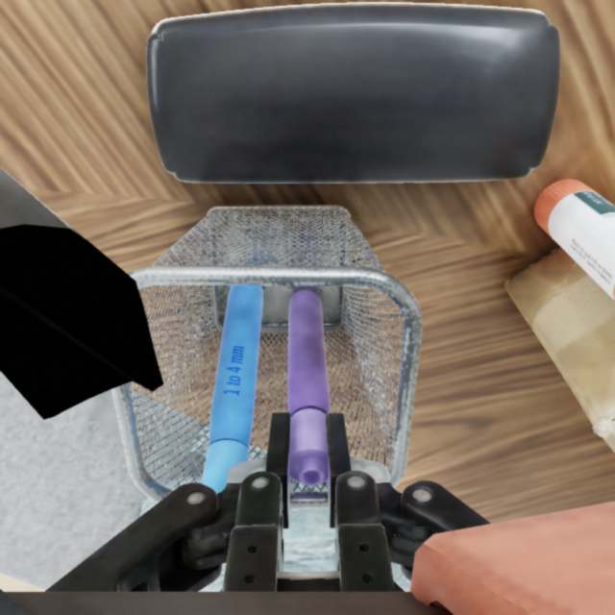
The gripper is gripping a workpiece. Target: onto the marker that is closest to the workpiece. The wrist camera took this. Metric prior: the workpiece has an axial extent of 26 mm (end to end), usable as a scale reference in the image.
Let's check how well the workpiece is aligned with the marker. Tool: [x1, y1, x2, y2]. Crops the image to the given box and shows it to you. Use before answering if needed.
[260, 390, 370, 500]
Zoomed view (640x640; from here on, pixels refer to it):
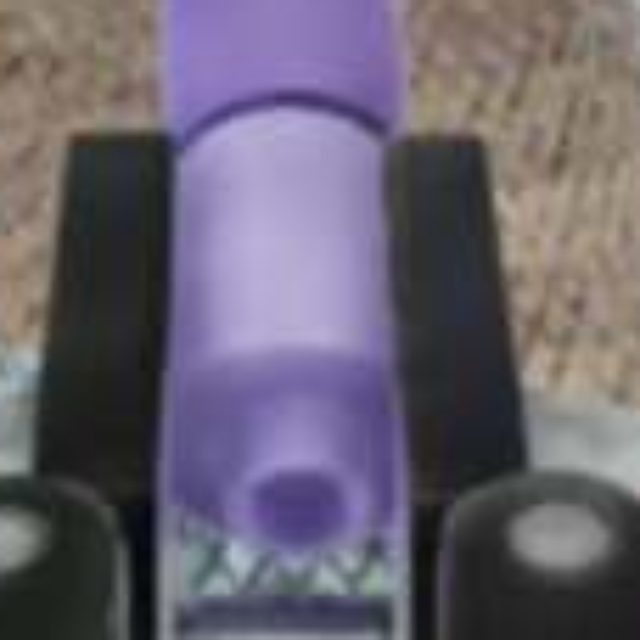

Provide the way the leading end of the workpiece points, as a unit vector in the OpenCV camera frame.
[-0.02, -0.51, 0.86]

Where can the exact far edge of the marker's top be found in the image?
(291, 274)

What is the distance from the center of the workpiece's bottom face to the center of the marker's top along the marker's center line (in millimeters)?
2.1

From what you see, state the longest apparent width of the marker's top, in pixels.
243

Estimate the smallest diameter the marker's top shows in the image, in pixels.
183

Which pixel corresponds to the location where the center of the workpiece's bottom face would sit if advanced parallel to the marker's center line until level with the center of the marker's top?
(286, 175)

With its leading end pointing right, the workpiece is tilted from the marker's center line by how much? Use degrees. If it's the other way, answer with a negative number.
-1

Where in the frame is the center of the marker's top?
(290, 183)

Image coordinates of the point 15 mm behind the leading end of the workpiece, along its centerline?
(291, 370)

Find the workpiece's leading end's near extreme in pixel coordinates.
(285, 101)

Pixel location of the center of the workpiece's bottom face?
(286, 197)
